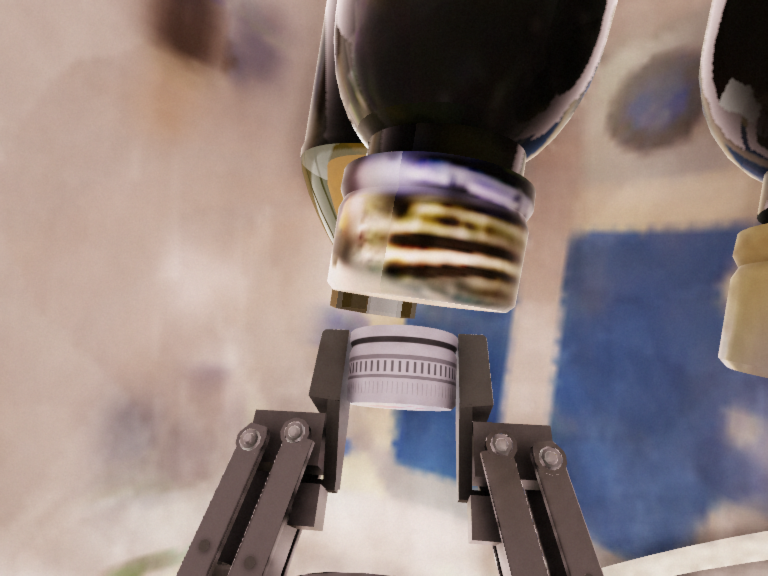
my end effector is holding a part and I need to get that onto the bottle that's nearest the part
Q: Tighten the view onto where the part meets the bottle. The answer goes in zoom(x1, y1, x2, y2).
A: zoom(290, 220, 560, 490)
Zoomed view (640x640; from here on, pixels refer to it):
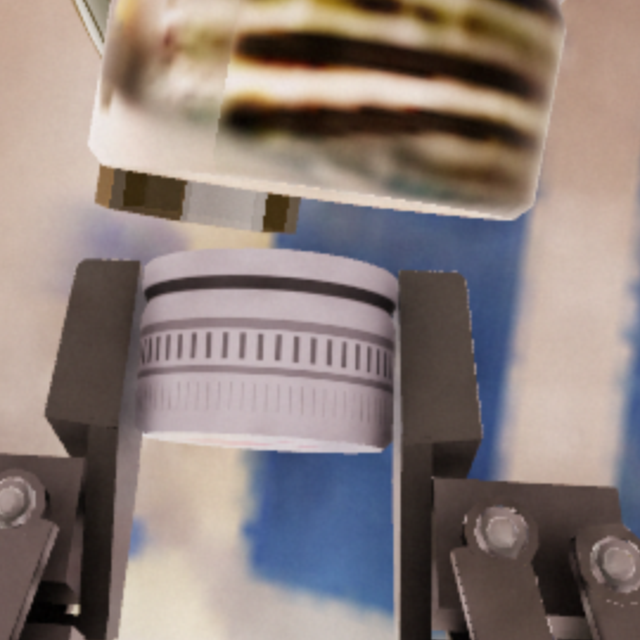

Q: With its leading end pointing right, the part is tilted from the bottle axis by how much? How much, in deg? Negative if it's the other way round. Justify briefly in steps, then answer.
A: Leading end at (270, 278)
10 mm back along its center line: (265, 365)
If it were straight, that would be at (256, 363)
The difference has a component of 8.2 px right
At about 8.77 px/mm, that's 8.2 / 8.77 = 0.9 mm
Its back end leans asin(0.9 / 10) = 5° that way, so its leading end points left
Answer: -5

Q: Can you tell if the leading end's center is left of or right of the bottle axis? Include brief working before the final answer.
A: Leading end at (270, 278), bottle at (194, 218)
Gap along the axis ≈ 5.4 mm
Pushed straight on, it lands at (277, 232)
Its miss has a component of 84.0 px right
Scale that way ≈ 8.61 px/mm
Offset = 84.0 / 8.61 = 9.8 mm
Answer: right

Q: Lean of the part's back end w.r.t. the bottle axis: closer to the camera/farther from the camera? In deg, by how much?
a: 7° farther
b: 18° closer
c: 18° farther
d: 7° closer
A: b
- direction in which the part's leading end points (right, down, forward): [0.06, -0.95, 0.32]
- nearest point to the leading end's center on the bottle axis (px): (187, 264)
